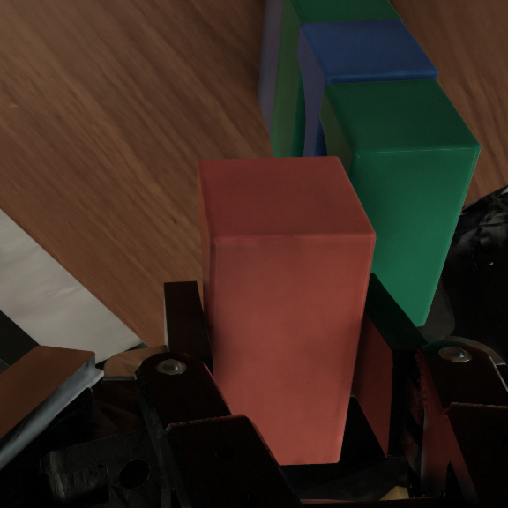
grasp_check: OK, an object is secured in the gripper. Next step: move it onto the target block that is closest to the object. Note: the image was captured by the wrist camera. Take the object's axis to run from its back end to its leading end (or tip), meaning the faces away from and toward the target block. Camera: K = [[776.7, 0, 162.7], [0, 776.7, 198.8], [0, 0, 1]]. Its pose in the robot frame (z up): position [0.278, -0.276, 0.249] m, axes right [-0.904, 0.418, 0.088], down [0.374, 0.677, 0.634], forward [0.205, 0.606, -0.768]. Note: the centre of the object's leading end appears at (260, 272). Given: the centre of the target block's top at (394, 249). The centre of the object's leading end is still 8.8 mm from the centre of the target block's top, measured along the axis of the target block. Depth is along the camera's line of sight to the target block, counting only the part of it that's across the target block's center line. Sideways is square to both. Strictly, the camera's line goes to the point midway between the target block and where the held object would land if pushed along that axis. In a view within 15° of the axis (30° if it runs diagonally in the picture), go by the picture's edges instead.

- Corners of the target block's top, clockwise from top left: (353, 152), (485, 145), (426, 328), (318, 336)
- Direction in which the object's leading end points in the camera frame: [-0.04, -0.52, 0.85]
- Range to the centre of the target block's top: 19.6 cm
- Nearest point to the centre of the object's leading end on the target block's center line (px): (406, 275)
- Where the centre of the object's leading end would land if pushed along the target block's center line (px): (253, 245)

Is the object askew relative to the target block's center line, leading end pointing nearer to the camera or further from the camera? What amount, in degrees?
Further, 8°

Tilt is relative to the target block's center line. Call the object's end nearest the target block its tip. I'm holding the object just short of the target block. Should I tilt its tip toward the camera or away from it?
Toward the camera.

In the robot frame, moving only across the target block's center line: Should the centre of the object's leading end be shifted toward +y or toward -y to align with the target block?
+y

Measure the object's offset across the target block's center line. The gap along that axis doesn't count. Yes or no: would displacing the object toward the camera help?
No

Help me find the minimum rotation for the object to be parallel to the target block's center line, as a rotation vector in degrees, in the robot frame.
[-8, 1, 0]

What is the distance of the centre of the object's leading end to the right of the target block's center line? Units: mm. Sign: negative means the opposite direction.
-30.7

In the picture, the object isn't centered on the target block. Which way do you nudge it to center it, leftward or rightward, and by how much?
Rightward, 30.7 mm

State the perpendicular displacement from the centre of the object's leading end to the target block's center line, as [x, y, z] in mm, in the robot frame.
[-29.7, 18.3, 0.0]

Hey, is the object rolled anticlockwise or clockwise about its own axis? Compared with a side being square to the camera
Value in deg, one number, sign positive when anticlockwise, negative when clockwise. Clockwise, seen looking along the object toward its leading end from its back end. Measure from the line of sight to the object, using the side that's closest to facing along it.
-14

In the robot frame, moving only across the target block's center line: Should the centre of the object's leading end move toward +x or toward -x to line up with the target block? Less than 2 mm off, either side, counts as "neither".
-x

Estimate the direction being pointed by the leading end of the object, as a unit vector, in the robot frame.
[0.01, 0.15, -0.99]
